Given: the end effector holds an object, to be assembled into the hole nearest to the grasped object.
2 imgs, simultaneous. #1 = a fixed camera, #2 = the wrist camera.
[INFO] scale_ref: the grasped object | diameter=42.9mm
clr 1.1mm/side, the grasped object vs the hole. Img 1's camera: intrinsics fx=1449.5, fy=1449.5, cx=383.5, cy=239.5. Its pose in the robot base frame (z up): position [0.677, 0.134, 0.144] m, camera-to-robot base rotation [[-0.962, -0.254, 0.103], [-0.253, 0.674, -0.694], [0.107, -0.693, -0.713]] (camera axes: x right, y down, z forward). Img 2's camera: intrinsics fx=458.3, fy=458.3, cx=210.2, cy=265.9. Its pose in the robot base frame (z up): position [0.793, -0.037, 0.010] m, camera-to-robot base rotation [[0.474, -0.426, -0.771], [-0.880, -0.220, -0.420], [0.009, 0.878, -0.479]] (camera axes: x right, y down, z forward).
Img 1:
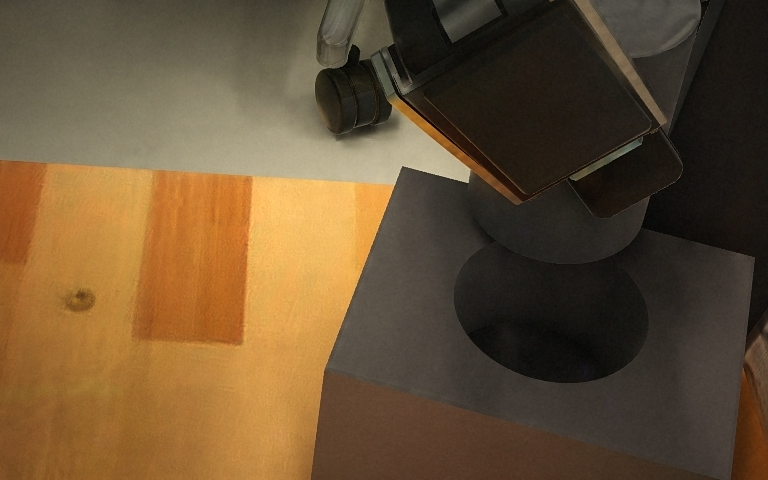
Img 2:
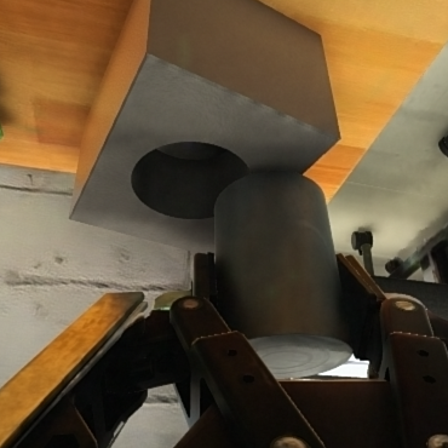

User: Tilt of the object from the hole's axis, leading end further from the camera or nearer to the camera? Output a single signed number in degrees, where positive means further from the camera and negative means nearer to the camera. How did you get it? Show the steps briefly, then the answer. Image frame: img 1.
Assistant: Leading end at [555, 200]
50 mm back along its center line: [591, 35]
If it were straight, that would be at [599, 35]
The difference has a component of 2.0 px nearer to the camera
At about 2.75 px/mm, that's 2.0 / 2.75 = 0.7 mm
Its tail end leans asin(0.7 / 50) = 1° that way, so its leading end points further from the camera
=> 1

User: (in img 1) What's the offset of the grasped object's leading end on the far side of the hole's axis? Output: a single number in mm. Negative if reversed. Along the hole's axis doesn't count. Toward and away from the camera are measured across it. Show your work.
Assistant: Img 1: leading end at [555, 200], hole at [551, 305]
Img 2: leading end at [269, 208], hole at [192, 184]
Let g be the gap along the axis, d the offset away from img 1's camera, and s the offset to the right in img 1
s ≈ -5.6 mm
In img 1 it looks 24.7 mm out along the axis: 0.69 g + 0.73 d + 0.01 s = 24.7
In img 2 it looks 30.1 mm across the axis (right is positive): 0.89 d - 0.45 s = 30.1
Solving: g = 3.1 mm, d = 31.0 mm
=> 31.0
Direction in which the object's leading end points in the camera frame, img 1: [-0.07, 0.69, 0.72]
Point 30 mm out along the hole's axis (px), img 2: [191, 254]
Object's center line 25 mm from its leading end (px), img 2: [274, 263]
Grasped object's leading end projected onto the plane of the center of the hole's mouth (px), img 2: [268, 200]
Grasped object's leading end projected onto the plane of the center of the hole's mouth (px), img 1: [552, 210]

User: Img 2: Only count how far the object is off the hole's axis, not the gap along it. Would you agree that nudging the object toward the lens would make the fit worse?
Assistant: No

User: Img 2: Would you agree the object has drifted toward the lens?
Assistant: No

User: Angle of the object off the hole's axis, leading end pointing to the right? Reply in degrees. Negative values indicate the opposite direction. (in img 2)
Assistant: 0
